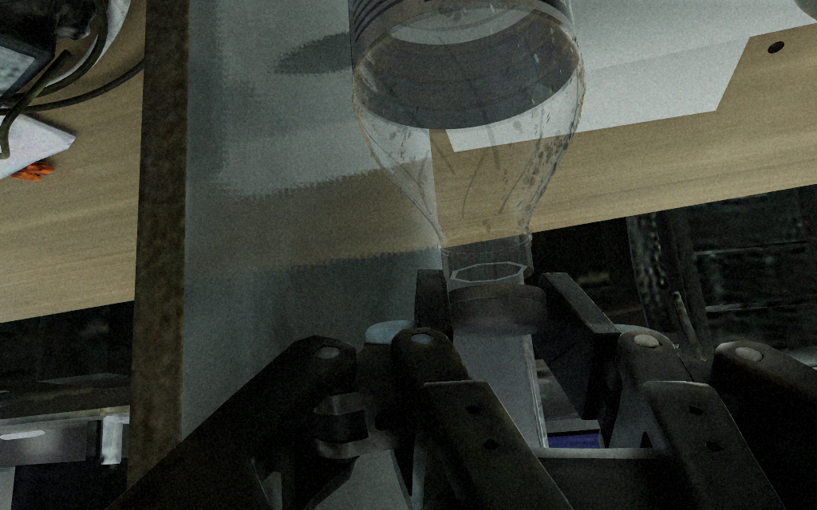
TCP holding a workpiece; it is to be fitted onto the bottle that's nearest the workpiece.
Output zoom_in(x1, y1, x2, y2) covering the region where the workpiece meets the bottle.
zoom_in(420, 210, 560, 350)
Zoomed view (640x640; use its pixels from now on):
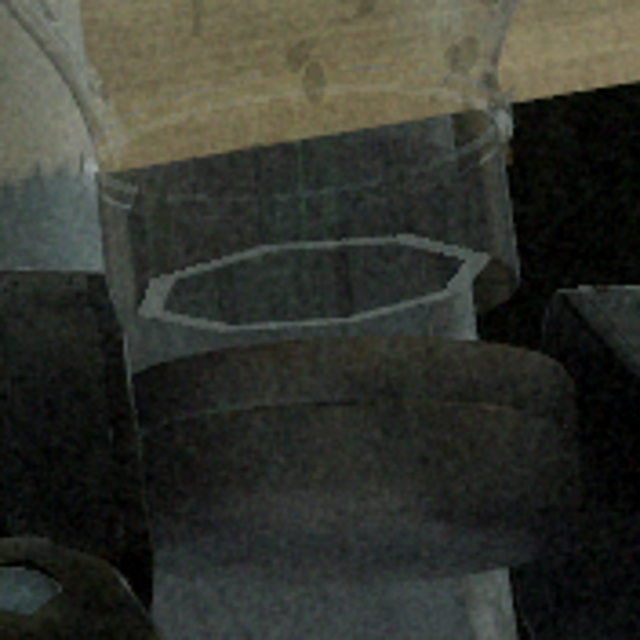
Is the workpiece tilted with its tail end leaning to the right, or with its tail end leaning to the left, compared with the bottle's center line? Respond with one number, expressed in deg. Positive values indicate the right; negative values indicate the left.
-4
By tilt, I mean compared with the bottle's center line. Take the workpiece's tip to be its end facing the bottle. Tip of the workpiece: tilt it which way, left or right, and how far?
4° to the left
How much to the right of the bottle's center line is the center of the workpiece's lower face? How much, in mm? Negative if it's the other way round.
+1
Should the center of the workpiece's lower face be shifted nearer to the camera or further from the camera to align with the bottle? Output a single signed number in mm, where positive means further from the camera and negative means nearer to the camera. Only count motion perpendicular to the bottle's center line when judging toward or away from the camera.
+2
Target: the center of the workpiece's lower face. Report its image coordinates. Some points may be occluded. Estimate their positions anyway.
(338,388)
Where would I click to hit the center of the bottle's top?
(311,286)
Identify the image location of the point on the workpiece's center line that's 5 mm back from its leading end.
(342,474)
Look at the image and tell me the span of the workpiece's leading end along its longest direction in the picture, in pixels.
466
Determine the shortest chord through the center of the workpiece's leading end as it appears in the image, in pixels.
98
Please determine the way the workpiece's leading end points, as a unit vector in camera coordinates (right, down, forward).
[-0.02, -0.96, 0.27]
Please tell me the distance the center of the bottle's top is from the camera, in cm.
17.1 cm
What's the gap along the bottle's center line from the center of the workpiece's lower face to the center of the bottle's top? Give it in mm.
7 mm
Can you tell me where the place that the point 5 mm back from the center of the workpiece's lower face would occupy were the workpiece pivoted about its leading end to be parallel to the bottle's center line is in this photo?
(348,474)
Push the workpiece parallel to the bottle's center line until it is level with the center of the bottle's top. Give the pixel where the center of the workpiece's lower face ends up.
(324,275)
